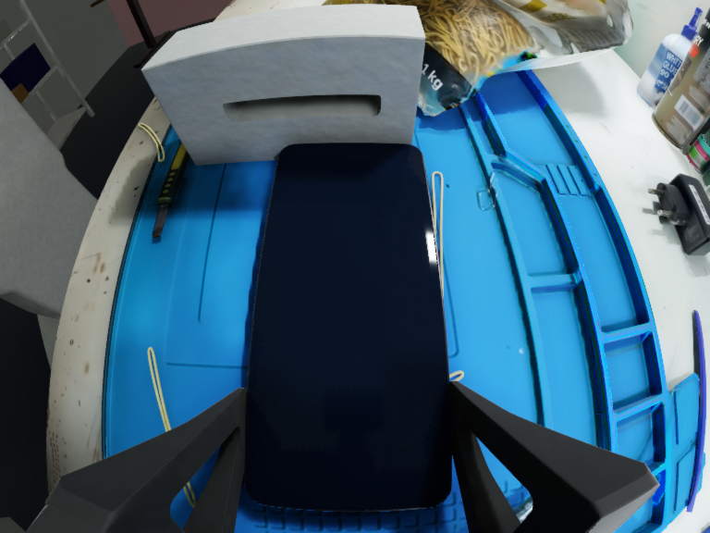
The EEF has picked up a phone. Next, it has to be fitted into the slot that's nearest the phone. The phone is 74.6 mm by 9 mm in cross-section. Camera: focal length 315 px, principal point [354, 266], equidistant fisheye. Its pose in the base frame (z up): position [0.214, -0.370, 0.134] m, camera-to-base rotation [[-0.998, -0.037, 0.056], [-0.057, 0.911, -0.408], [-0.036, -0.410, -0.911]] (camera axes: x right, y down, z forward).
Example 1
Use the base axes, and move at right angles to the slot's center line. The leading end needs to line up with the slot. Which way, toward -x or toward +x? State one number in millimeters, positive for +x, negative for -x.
24

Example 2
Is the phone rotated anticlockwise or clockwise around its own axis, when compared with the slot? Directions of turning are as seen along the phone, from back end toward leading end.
Clockwise

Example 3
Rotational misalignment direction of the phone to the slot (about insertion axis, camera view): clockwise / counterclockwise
clockwise

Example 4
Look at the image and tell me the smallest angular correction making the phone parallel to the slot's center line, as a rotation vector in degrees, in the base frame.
[-1, 0, -3]

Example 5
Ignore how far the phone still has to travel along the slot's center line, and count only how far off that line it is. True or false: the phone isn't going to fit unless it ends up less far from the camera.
True

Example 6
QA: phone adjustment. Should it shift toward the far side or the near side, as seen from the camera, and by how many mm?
Near side, 20 mm
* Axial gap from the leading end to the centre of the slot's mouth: 3 mm

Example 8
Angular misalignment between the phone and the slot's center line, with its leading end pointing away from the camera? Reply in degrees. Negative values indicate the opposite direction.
1

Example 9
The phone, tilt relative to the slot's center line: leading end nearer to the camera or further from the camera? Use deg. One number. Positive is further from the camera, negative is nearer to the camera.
1

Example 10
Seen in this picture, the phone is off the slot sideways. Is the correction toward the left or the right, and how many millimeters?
Toward the left, 30 mm

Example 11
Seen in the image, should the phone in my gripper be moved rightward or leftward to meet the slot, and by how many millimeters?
Leftward, 30 mm
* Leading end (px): [350, 147]
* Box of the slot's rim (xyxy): [222, 94, 381, 122]
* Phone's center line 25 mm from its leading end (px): [350, 182]
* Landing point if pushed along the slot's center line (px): [351, 143]
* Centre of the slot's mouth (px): [298, 107]

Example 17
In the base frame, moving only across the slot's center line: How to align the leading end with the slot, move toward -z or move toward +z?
+z

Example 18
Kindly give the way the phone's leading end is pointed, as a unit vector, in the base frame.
[0.05, -1.00, -0.01]

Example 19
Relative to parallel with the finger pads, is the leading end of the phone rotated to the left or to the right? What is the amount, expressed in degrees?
1° right
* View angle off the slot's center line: 39°

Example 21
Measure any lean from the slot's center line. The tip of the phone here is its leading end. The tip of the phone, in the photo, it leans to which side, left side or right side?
left

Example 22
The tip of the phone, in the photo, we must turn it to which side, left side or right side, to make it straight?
right
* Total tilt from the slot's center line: 3°
